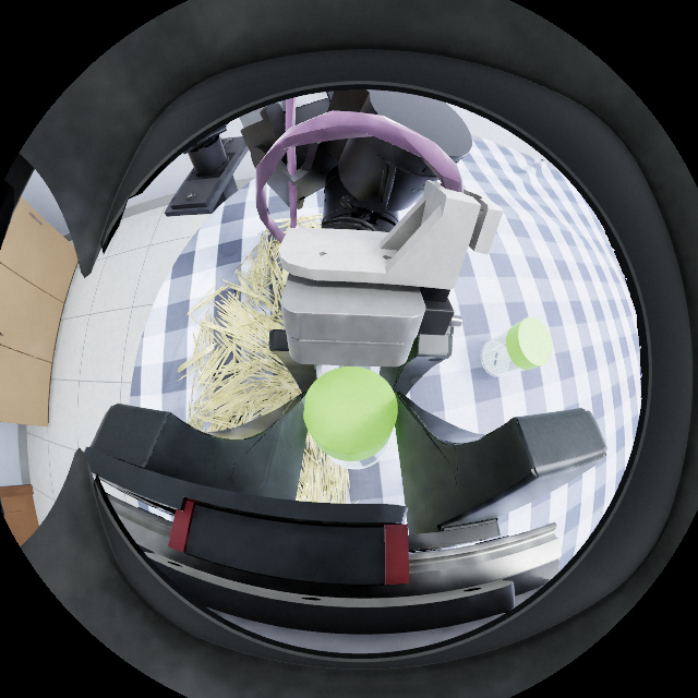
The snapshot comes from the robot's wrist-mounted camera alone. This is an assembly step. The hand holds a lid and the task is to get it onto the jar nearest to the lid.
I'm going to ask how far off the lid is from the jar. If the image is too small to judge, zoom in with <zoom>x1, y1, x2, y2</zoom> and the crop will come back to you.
<zoom>270, 350, 440, 520</zoom>
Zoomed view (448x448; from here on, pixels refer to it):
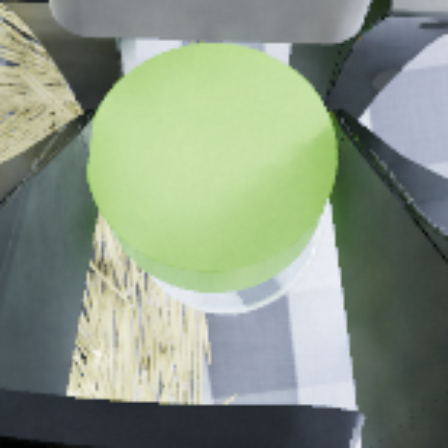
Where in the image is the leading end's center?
[213, 186]
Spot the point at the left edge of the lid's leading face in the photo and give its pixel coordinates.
[103, 188]
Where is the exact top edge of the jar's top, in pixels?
[229, 125]
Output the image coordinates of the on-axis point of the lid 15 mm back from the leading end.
[211, 161]
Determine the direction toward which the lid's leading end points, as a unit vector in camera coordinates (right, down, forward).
[0.04, 0.58, 0.81]
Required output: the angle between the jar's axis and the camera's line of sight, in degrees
7
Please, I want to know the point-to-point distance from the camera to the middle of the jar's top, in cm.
16.8 cm
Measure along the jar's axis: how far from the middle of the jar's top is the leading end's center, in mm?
Unclear from nearly end-on: probably 1 to 19 mm. A look from the side would settle it.
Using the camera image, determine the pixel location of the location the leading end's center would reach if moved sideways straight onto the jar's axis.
[233, 224]
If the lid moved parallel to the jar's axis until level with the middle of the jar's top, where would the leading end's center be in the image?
[210, 185]
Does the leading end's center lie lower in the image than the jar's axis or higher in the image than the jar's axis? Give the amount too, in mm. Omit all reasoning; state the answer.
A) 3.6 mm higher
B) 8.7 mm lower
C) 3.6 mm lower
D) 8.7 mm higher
D
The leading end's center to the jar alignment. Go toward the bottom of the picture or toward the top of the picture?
down
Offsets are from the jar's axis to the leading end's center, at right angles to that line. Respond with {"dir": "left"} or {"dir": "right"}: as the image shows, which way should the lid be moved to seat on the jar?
{"dir": "right"}
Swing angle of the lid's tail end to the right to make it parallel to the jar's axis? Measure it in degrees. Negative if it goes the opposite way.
6
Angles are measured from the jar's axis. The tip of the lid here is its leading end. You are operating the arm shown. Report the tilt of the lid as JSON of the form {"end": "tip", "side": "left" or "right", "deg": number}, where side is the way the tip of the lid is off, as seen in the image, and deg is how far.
{"end": "tip", "side": "right", "deg": 6}
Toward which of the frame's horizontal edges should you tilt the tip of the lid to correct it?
Toward the top edge
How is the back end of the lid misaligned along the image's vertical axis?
Tilted up
